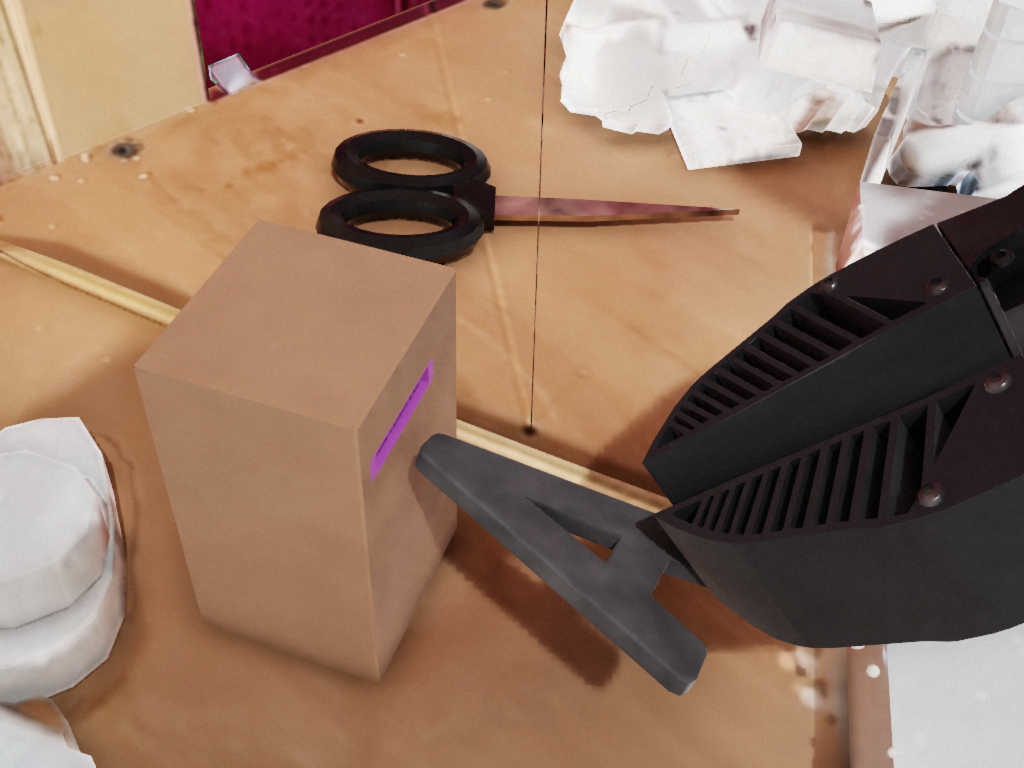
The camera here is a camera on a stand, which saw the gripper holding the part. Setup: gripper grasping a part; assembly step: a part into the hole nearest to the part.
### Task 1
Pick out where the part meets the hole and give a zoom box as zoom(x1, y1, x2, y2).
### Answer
zoom(240, 218, 790, 768)
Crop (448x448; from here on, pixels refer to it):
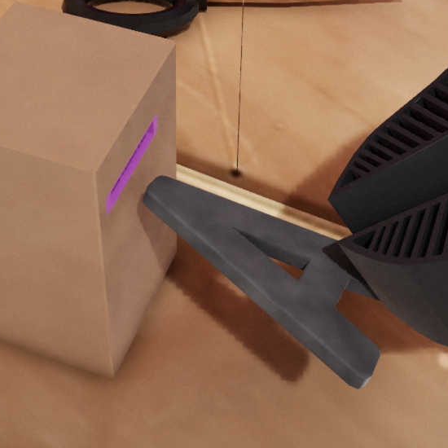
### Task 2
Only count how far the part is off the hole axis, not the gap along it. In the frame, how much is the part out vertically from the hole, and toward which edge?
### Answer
3.9 mm, toward the bottom edge
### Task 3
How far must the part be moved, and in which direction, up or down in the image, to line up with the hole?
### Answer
3.9 mm up
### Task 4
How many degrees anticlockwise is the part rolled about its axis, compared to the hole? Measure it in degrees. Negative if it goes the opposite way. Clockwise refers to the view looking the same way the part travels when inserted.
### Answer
-14.7
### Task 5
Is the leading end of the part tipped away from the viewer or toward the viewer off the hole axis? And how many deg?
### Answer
Toward, 3.6 degrees
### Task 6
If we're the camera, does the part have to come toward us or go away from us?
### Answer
toward us
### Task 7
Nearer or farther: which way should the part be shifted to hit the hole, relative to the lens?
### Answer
Nearer
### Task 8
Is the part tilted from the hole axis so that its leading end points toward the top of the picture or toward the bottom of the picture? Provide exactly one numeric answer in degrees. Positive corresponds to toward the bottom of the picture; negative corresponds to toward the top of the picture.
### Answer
-13.9
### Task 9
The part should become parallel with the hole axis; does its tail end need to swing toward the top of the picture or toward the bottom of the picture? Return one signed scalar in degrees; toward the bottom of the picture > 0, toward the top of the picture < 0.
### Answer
-13.9
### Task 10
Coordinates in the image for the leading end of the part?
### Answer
[149, 186]
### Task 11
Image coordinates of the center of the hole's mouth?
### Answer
[132, 162]
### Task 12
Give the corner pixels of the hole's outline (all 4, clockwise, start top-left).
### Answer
[153, 120], [153, 135], [111, 208], [109, 193]
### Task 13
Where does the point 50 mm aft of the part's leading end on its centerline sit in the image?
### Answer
[355, 307]
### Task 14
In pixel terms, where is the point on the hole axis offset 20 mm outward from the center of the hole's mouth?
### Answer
[221, 188]
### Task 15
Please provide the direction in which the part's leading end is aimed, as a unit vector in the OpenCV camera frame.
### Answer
[-0.86, -0.49, 0.17]
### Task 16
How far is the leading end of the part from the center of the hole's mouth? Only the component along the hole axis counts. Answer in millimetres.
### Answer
4.3 mm
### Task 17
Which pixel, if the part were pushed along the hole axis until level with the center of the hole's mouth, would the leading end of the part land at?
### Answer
[131, 181]
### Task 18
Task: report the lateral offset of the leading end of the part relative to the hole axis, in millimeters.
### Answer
4.7 mm
